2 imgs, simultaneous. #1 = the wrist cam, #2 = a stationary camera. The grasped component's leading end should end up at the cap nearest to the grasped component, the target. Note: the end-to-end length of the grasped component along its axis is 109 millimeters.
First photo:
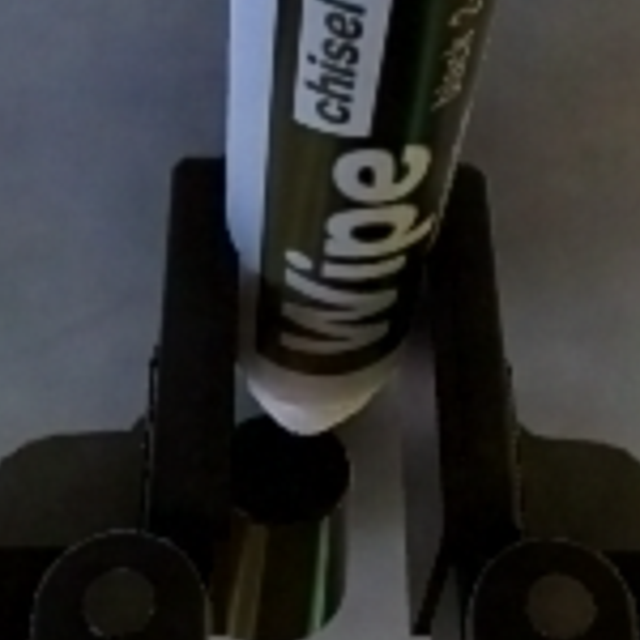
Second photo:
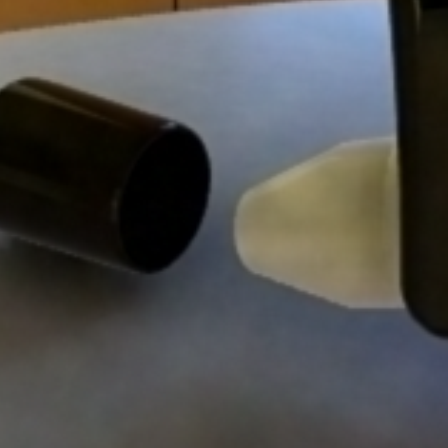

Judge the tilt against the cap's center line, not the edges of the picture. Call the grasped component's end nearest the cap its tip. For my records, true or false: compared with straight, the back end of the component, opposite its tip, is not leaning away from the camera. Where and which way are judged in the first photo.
True
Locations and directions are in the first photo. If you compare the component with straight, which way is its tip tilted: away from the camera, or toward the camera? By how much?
Away from the camera, 17 degrees
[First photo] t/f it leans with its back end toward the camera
true
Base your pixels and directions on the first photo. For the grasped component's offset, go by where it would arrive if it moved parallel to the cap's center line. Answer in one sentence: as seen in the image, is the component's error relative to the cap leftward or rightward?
Its error is rightward.
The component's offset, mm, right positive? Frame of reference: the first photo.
1.8 mm
